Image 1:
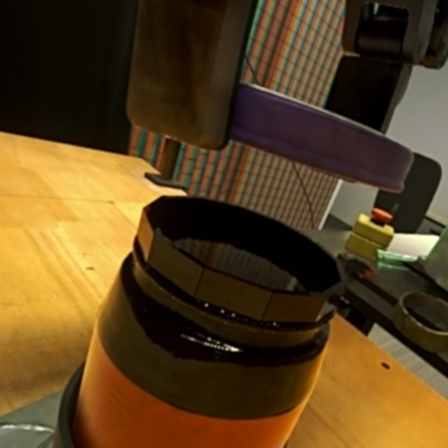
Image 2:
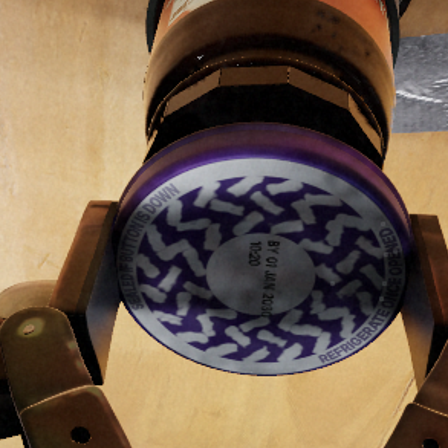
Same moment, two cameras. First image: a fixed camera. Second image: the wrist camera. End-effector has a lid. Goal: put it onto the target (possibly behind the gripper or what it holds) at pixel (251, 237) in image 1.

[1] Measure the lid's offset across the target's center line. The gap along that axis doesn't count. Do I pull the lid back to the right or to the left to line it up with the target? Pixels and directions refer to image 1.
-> right
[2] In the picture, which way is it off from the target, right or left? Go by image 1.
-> left
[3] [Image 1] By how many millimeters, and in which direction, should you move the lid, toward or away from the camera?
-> 2 mm toward the camera
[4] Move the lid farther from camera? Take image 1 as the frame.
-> No
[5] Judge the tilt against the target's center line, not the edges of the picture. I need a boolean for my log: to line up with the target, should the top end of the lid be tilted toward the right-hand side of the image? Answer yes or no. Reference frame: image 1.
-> yes
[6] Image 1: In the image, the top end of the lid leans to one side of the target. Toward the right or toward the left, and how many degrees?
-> Toward the left, 3°
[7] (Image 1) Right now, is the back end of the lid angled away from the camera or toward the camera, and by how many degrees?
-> Away from the camera, 3 degrees
